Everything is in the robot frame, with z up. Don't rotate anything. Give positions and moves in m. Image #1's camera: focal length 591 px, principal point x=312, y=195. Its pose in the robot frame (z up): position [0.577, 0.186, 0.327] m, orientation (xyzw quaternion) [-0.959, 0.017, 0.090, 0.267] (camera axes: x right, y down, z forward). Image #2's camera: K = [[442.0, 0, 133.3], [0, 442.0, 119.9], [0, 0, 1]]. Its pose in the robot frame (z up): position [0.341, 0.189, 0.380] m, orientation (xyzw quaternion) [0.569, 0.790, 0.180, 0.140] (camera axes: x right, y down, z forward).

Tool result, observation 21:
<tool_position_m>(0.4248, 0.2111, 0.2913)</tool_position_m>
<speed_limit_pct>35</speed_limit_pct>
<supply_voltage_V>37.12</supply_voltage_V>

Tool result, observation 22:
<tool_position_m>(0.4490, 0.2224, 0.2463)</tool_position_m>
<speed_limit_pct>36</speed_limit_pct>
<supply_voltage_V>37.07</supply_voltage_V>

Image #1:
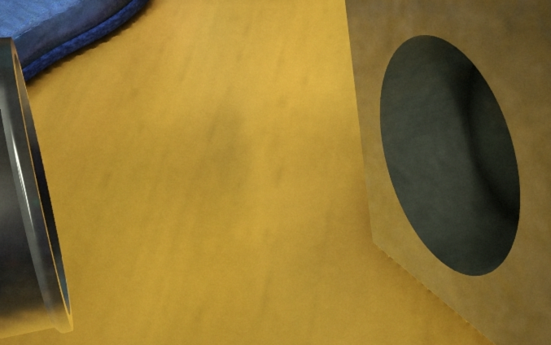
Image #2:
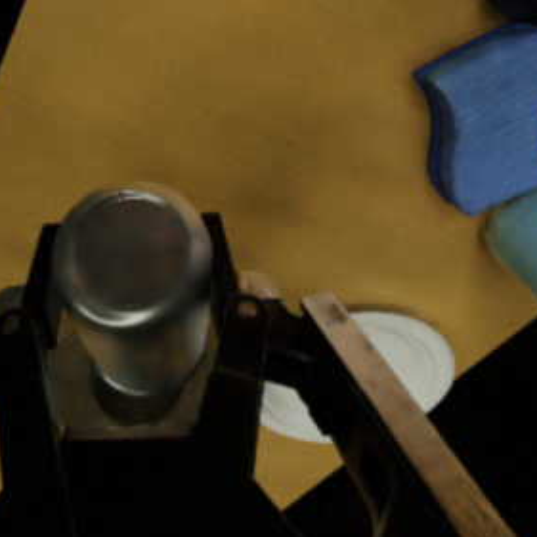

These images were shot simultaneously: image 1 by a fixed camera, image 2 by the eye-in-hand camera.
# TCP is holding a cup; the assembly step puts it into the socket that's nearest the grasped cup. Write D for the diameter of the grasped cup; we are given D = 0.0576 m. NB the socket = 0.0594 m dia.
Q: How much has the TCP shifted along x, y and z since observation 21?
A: (0.0242, 0.0113, -0.0450)
